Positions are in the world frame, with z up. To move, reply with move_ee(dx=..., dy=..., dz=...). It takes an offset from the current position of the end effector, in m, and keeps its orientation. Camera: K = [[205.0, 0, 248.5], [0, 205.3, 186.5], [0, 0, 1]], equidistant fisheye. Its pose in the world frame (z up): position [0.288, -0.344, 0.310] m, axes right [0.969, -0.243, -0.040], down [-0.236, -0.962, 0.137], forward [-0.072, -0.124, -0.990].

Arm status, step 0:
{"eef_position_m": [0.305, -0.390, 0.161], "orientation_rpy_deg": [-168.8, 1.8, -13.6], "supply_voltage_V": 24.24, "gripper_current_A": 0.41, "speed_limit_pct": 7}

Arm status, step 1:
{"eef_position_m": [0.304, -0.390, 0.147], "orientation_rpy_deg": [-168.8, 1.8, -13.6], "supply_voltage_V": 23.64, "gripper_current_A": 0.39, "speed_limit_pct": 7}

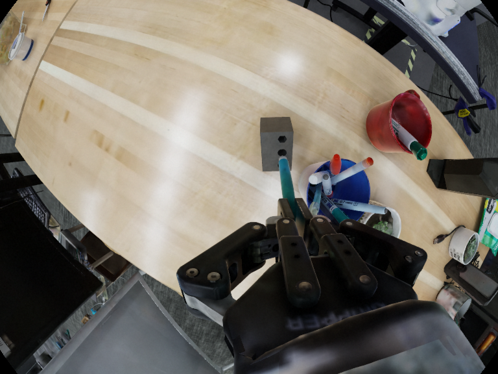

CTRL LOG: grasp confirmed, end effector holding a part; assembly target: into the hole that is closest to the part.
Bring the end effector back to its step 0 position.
move_ee(dx=0.001, dy=0.000, dz=0.014)

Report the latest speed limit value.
7%
